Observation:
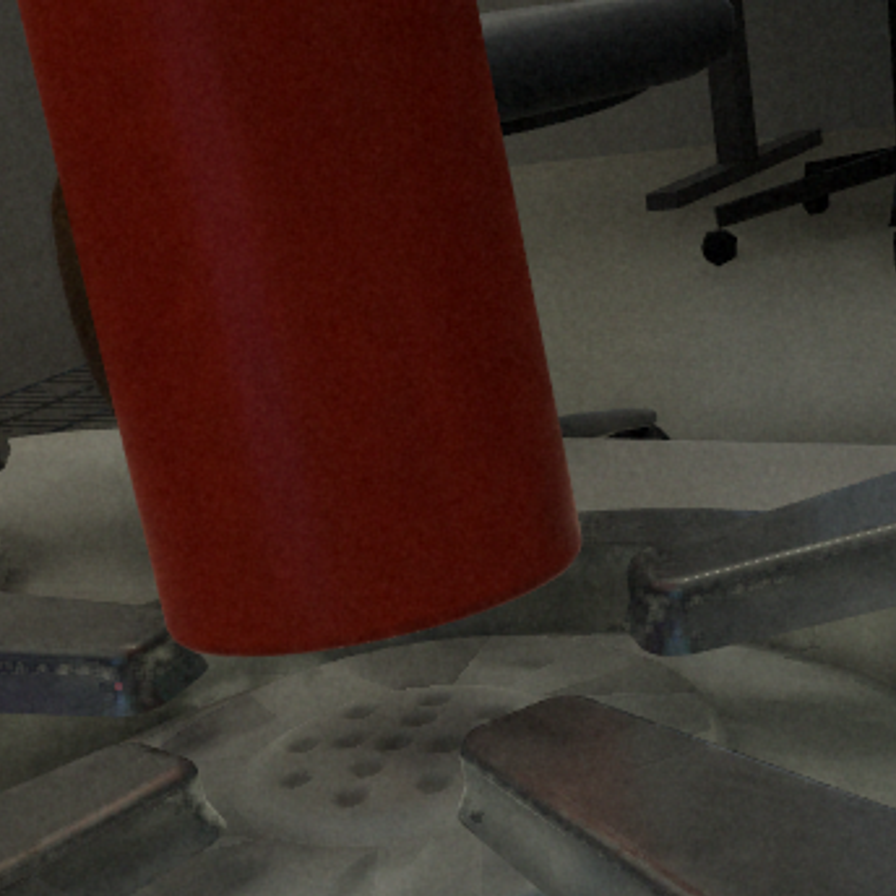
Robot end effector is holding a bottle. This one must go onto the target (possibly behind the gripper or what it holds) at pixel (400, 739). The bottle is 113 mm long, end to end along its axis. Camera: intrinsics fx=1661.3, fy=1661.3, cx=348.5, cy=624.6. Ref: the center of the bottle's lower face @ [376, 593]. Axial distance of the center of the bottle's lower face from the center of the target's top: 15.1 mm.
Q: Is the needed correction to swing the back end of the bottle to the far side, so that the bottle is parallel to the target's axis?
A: no

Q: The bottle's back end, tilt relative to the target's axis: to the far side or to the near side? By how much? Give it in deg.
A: far side, 7 degrees

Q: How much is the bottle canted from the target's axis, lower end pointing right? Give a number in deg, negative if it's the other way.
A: 1

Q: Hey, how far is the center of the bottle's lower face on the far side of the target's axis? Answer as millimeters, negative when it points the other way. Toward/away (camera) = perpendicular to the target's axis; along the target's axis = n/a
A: -3
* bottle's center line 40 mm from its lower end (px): [269, 111]
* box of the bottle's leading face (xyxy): [171, 534, 584, 662]
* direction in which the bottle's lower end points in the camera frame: [0.21, 0.95, 0.23]
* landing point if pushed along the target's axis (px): [408, 752]
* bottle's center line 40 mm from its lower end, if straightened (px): [276, 109]
